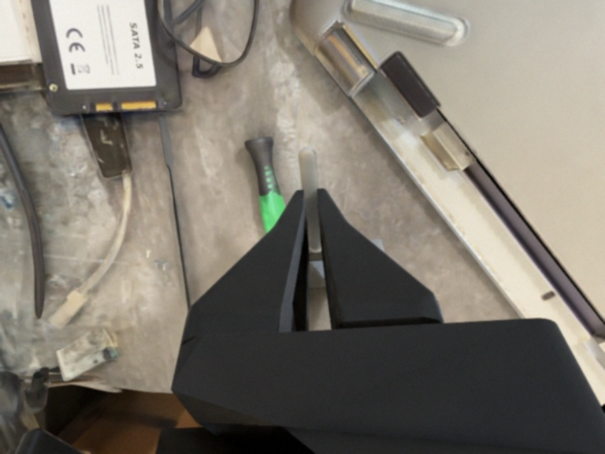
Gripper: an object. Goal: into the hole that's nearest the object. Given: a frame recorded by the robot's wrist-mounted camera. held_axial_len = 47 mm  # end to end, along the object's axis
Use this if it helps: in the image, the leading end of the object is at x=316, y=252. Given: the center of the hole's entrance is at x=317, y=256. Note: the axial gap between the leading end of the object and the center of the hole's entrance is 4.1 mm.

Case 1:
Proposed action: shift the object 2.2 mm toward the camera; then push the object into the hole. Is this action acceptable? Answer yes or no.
No. That move goes the wrong way. Shift the object 2.2 mm away from the camera. Then slide it straight in.
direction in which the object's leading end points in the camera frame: [0.09, 0.81, 0.58]
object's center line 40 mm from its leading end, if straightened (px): x=306, y=165
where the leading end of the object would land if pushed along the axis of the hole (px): x=317, y=260
